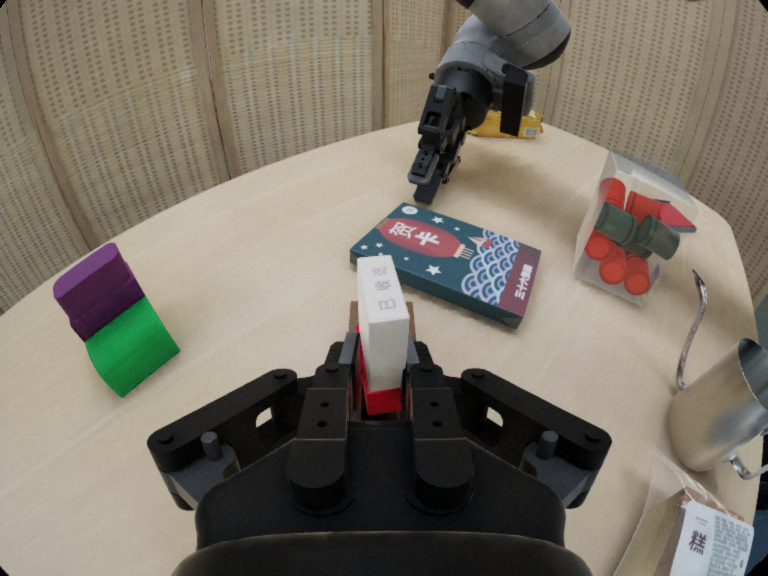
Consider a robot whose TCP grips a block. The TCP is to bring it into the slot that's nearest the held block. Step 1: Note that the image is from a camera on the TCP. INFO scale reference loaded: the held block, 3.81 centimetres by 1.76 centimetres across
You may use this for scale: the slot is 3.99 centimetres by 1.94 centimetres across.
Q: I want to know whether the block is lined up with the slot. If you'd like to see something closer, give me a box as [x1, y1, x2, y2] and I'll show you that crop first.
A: [310, 260, 500, 450]
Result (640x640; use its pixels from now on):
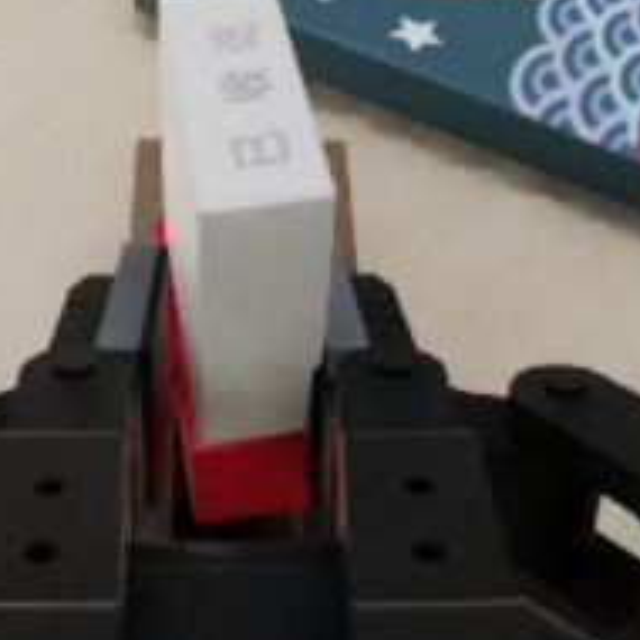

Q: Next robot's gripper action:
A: Roll the block 9° clockwise, as seen from its upper end. Then guide it straight in.

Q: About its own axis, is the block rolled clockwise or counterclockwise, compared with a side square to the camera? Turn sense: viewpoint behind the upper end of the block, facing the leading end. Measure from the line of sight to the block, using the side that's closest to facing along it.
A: Counterclockwise

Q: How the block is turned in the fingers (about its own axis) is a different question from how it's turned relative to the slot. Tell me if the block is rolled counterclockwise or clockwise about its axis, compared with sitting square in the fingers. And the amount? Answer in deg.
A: Counterclockwise, 9°
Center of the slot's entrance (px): [233, 422]
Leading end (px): [235, 401]
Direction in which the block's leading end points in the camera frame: [-0.02, 0.72, 0.69]
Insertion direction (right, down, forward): [-0.02, 0.71, 0.70]
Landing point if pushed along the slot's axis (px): [234, 421]
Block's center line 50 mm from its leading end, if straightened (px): [240, 184]
